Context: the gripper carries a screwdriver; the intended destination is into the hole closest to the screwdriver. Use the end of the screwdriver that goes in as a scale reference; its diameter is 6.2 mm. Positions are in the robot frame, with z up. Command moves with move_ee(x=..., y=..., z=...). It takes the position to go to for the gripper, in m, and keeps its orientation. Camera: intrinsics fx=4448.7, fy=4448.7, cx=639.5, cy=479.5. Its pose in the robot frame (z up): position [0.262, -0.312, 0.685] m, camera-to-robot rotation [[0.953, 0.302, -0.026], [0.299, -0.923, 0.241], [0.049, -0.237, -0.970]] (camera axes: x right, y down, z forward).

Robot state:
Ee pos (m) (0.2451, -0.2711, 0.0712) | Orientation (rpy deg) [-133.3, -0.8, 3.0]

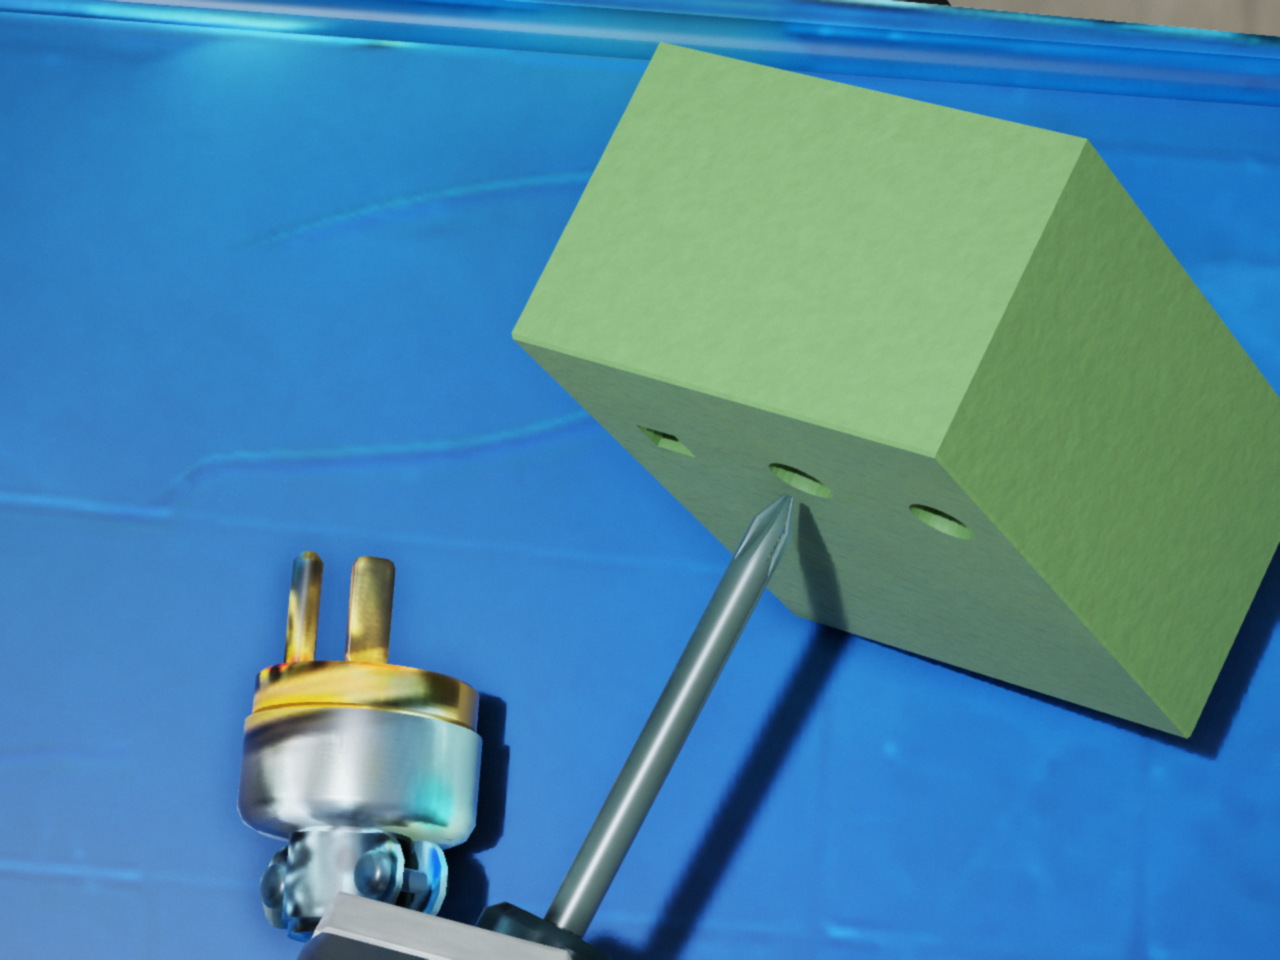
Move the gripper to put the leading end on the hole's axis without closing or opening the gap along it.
move_ee(x=0.2456, y=-0.2712, z=0.0711)
